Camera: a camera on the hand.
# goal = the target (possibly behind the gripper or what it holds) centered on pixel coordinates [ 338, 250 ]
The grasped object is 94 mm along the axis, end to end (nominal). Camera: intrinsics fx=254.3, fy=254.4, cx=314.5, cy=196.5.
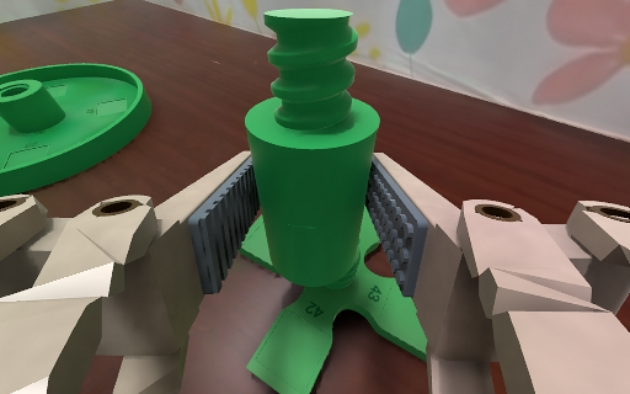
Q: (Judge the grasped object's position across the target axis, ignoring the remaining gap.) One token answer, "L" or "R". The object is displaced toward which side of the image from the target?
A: L
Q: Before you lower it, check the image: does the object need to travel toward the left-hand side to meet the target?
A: No
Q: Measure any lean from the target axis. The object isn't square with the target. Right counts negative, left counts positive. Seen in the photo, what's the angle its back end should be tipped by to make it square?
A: -2.1°
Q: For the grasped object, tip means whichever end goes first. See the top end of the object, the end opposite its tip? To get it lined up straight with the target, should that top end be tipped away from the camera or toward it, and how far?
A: Toward the camera, 8.4 degrees.
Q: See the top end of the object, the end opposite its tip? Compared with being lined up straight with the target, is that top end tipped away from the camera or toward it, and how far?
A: Away from the camera, 8.4 degrees.
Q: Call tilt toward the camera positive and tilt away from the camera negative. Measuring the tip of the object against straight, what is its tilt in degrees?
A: +8.4°
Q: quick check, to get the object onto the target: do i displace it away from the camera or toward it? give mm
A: away from the camera, 6.4 mm
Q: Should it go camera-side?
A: No.
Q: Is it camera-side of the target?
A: Yes.
